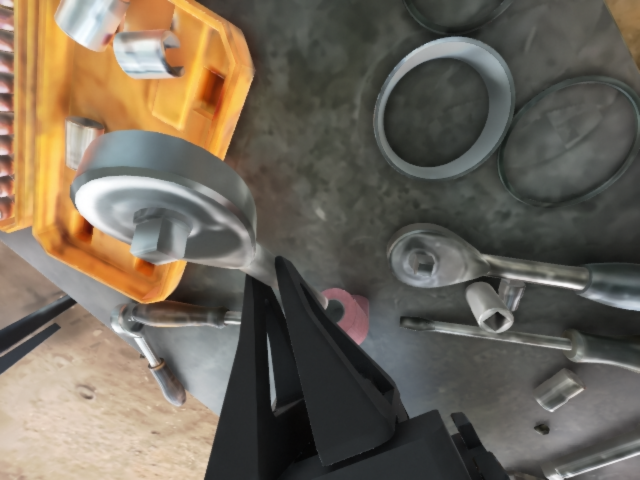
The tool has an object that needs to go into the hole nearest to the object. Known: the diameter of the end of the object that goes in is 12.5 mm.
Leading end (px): (320, 303)
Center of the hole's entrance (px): (331, 311)
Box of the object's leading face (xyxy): [312, 294, 328, 312]
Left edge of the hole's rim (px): (320, 313)
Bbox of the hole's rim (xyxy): [320, 299, 343, 323]
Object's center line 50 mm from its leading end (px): (290, 283)
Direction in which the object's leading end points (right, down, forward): [0.33, 0.41, 0.85]
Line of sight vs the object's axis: 22.8°
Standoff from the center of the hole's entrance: 14.4 mm
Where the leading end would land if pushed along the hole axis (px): (327, 309)
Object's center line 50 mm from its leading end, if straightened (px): (288, 274)
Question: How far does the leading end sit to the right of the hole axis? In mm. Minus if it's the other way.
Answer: -3.6
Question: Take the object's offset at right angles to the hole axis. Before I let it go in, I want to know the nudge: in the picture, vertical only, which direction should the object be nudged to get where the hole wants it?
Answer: Down
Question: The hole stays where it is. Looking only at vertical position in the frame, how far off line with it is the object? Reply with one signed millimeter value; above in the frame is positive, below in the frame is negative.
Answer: +1.7 mm
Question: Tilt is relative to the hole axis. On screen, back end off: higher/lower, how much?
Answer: Lower, 6.5°
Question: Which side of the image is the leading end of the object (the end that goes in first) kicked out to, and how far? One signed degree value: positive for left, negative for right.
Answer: 1.8°
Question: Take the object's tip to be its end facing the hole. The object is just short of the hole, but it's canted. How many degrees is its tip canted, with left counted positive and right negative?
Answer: +1.8°
